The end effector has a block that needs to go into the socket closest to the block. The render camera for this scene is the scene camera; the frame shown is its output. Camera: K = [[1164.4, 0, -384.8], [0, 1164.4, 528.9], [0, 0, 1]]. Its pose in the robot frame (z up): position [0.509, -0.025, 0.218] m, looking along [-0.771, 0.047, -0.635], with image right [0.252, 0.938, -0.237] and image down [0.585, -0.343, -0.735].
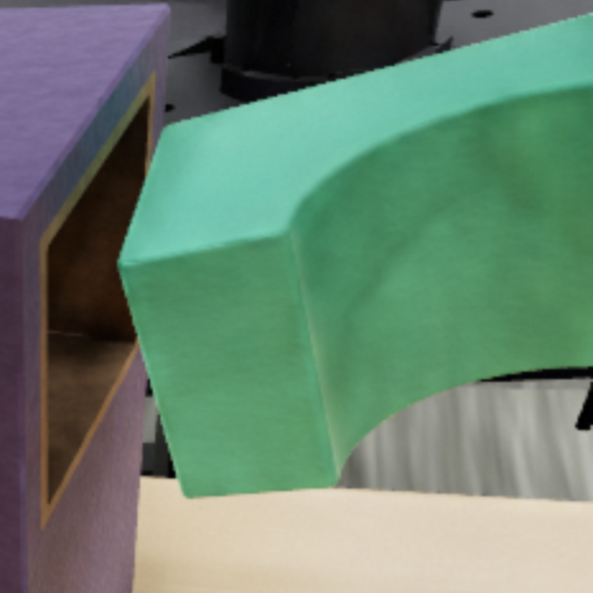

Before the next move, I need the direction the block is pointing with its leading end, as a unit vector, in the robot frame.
[-0.64, -0.72, -0.26]

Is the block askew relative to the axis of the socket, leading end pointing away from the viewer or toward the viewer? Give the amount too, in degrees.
Away, 2 deg

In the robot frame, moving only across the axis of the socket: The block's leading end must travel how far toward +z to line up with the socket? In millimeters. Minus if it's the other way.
0

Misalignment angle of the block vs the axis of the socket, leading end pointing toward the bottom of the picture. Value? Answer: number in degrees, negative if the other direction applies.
+17

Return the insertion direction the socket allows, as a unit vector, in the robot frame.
[-0.75, -0.66, 0.00]
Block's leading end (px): (171, 310)
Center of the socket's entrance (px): (98, 302)
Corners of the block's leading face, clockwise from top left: (161, 125), (215, 345), (181, 501), (114, 264)
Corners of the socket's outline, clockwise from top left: (150, 92), (135, 343), (47, 508), (46, 247)
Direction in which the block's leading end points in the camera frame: [-0.78, 0.07, 0.63]
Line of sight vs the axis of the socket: 76 deg
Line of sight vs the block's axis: 78 deg
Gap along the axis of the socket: 10 mm
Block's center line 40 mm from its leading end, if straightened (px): (545, 349)
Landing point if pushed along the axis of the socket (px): (97, 302)
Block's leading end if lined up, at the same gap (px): (172, 310)
